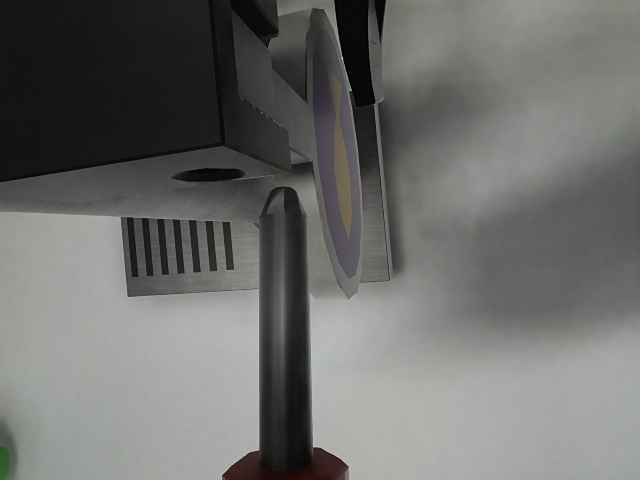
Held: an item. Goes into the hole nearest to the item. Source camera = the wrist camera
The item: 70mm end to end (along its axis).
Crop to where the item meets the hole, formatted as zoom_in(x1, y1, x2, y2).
zoom_in(90, 140, 390, 440)
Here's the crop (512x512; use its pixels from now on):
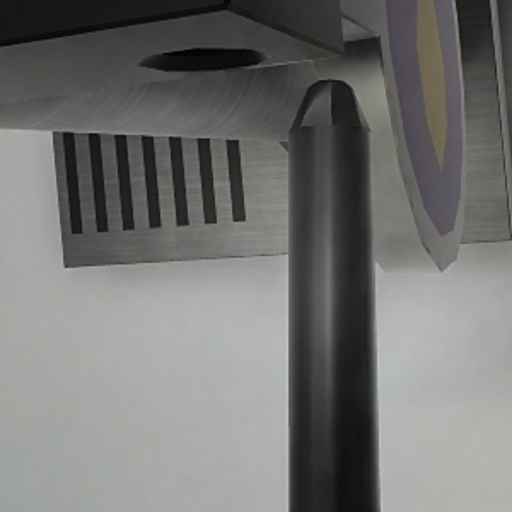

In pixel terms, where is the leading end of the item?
[330, 84]

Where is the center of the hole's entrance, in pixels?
[205, 55]

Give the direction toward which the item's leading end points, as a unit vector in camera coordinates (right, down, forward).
[-0.03, -0.98, 0.17]

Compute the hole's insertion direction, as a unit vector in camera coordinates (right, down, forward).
[-0.09, -1.00, 0.00]

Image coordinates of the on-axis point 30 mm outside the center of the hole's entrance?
[240, 454]

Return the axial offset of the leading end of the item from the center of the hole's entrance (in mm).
3 mm

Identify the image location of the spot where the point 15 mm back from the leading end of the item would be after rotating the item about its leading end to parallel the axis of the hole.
[347, 273]

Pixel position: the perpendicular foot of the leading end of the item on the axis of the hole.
[208, 90]

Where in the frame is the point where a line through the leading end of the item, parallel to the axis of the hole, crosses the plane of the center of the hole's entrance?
[327, 51]

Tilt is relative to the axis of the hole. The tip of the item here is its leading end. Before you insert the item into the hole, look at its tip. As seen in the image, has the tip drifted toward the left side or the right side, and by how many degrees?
The right side, 5 degrees

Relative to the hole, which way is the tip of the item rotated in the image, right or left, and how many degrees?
Right, 5 degrees

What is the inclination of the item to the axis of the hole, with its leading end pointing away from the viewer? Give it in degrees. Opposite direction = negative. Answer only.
9

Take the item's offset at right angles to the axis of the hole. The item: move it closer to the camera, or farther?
Closer

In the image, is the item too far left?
No

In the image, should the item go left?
Yes
